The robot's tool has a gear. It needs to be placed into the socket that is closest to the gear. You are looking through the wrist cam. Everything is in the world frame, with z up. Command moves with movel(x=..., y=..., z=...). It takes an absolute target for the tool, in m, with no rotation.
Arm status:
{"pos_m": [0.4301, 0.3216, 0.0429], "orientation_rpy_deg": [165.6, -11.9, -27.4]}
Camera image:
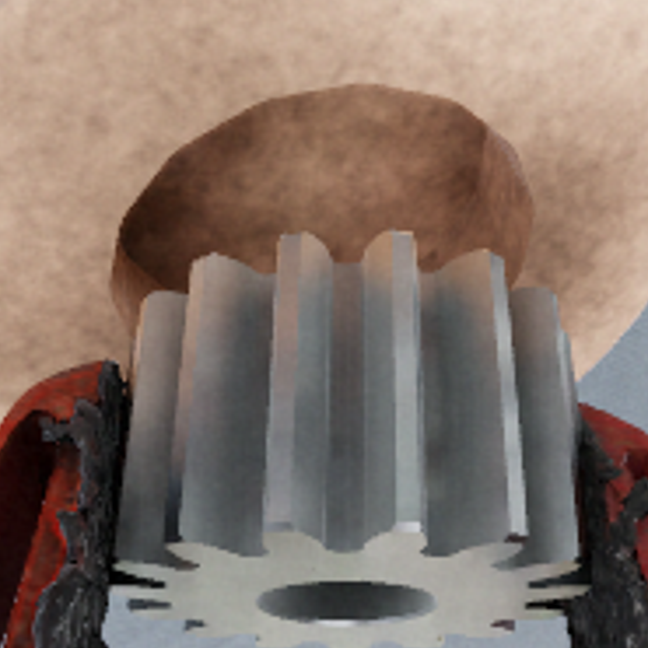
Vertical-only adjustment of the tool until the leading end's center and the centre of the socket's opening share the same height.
movel(x=0.4301, y=0.3216, z=0.0333)

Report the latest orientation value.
[165.6, -11.9, -27.4]

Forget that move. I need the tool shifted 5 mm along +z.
movel(x=0.4301, y=0.3216, z=0.0479)
